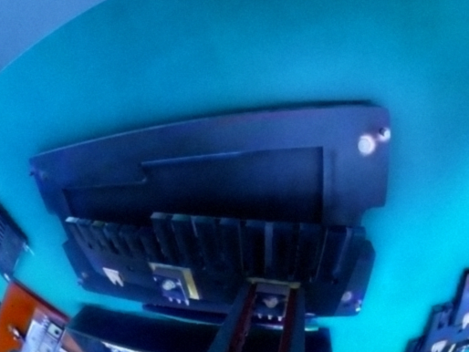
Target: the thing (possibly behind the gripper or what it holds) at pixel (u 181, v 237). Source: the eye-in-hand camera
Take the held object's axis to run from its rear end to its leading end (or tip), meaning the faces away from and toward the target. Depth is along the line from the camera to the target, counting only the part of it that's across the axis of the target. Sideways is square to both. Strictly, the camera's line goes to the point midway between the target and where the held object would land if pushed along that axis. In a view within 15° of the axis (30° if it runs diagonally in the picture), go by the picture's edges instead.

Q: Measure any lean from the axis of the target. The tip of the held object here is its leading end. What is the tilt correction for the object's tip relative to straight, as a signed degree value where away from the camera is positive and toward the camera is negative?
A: +11.2°

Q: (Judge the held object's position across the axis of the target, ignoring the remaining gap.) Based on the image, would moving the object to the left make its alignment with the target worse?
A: No

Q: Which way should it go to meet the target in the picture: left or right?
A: Left

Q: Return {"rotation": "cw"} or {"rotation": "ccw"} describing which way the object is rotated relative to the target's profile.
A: {"rotation": "cw"}

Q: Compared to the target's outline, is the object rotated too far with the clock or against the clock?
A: with
